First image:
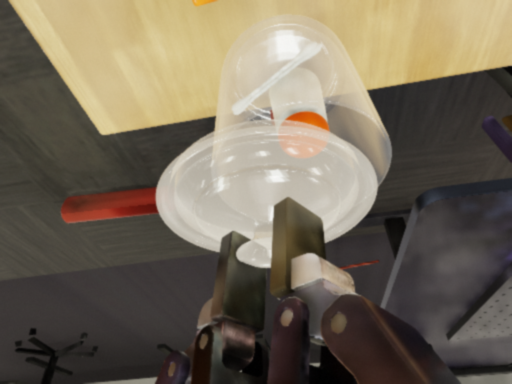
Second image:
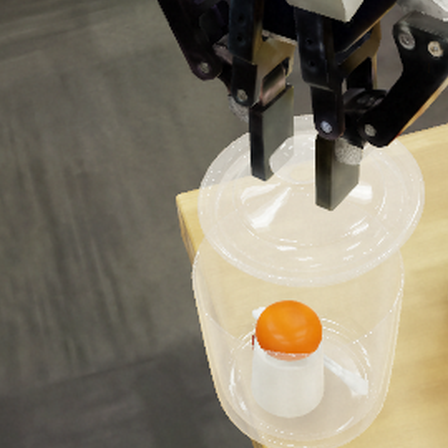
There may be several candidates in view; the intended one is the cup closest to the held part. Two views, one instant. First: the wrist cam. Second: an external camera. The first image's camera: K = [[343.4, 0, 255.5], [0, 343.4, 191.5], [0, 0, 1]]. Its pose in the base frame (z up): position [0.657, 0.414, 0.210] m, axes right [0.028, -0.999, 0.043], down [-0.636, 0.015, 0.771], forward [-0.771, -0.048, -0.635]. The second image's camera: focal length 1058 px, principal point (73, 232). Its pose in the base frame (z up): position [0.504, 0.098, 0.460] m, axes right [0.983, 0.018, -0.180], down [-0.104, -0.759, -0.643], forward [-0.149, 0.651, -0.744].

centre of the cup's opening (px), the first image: (300, 174)
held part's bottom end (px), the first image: (265, 188)
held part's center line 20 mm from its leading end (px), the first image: (268, 226)
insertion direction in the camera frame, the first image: [-0.04, -0.77, 0.64]
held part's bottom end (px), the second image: (309, 210)
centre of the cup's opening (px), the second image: (296, 269)
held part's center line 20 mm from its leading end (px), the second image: (306, 179)
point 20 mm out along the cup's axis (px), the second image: (294, 239)
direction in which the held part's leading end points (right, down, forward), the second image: [0.24, 0.63, 0.74]
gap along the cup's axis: 15.8 mm
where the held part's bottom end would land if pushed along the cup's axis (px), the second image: (310, 233)
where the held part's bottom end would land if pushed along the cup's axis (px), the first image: (263, 163)

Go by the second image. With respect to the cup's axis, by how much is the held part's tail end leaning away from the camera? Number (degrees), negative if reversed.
-1

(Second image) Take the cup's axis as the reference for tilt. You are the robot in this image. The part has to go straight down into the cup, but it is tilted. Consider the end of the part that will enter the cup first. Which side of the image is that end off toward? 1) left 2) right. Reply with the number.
2

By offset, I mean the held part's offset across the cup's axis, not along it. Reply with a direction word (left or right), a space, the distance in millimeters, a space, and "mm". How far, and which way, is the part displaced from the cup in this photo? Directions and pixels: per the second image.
right 6.5 mm

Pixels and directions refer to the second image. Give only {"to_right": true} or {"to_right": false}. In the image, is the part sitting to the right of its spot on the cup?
{"to_right": true}

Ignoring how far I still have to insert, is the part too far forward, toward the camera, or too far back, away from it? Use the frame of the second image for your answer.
It's too far back.

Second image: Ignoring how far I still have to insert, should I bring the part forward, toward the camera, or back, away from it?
I should bring it forward.
